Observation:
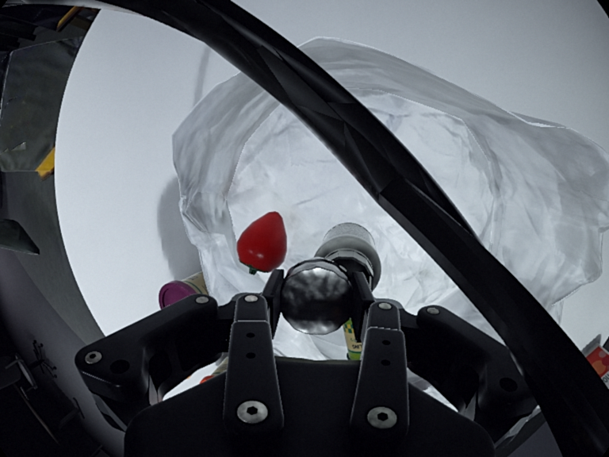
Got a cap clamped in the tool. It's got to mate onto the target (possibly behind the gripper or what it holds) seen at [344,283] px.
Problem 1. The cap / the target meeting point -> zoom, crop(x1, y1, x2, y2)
crop(200, 210, 380, 390)
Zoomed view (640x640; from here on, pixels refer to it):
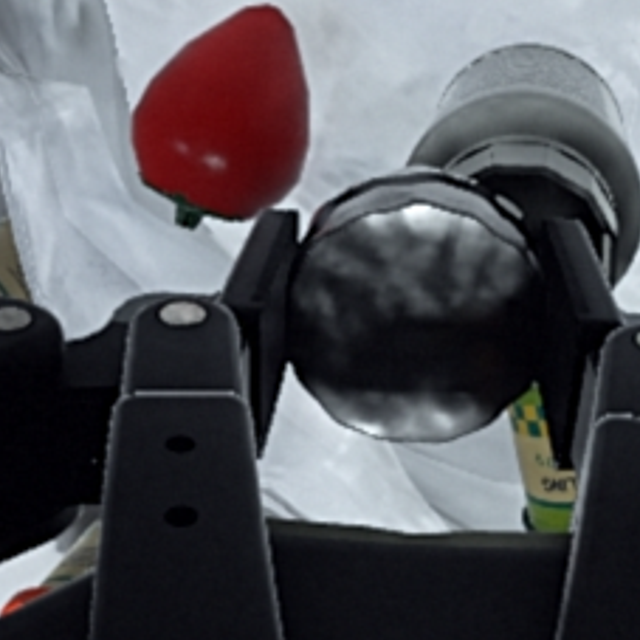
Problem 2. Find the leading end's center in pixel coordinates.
(417, 289)
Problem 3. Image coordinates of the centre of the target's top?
(515, 261)
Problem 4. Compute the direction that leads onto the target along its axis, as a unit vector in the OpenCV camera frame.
[0.19, -0.18, 0.97]
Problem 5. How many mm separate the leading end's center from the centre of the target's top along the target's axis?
9.6 mm
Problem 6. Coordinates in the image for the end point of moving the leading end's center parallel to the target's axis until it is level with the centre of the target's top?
(425, 266)
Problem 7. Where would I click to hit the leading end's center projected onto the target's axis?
(513, 285)
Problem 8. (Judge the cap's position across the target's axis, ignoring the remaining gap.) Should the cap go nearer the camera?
Yes
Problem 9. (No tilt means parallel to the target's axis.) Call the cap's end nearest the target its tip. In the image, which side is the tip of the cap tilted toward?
Left
